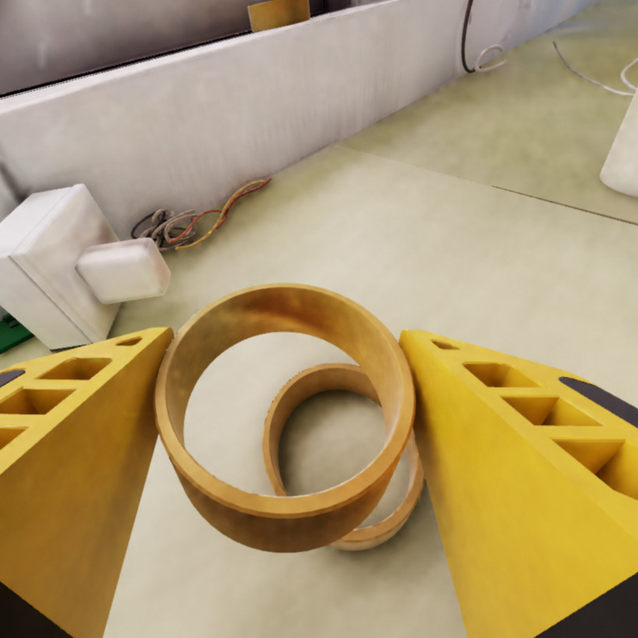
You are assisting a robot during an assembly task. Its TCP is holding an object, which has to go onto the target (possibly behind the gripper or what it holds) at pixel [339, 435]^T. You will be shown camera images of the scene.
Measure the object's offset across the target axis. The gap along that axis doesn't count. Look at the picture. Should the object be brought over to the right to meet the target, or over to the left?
right

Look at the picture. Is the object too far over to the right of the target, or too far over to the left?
left

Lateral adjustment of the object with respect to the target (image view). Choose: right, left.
Right

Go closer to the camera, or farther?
Farther.

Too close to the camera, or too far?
Too close.

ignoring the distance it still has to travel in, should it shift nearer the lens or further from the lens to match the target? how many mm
further from the lens, 3 mm

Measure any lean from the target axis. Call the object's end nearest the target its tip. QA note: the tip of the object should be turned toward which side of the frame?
Right

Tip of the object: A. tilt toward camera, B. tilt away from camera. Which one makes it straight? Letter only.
B
